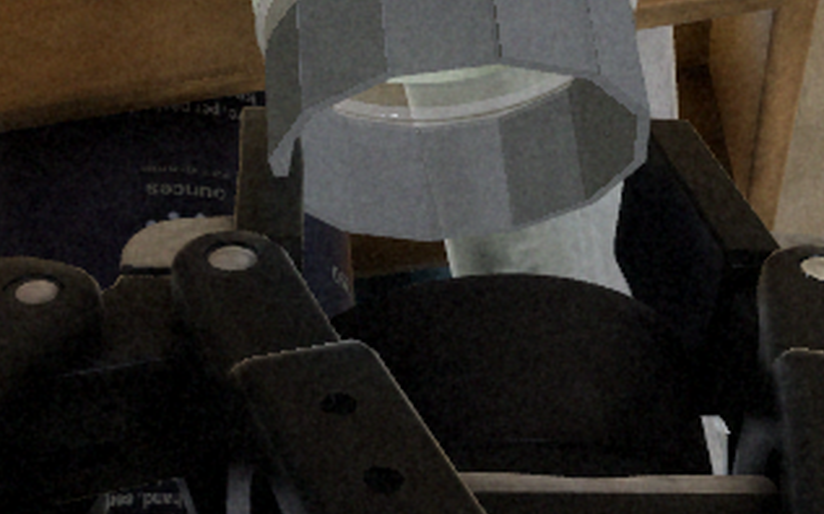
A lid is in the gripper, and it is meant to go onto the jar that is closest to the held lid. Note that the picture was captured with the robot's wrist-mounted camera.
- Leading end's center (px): [479, 389]
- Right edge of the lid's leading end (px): [689, 370]
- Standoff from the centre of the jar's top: 20.2 mm
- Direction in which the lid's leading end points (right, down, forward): [-0.02, -0.76, 0.65]
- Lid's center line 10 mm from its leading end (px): [488, 467]
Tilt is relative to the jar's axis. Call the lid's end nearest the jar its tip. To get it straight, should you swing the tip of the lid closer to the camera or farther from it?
closer
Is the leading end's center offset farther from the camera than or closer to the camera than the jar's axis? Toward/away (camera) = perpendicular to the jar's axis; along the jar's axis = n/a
Farther
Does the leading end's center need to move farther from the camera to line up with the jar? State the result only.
No
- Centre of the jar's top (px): [461, 160]
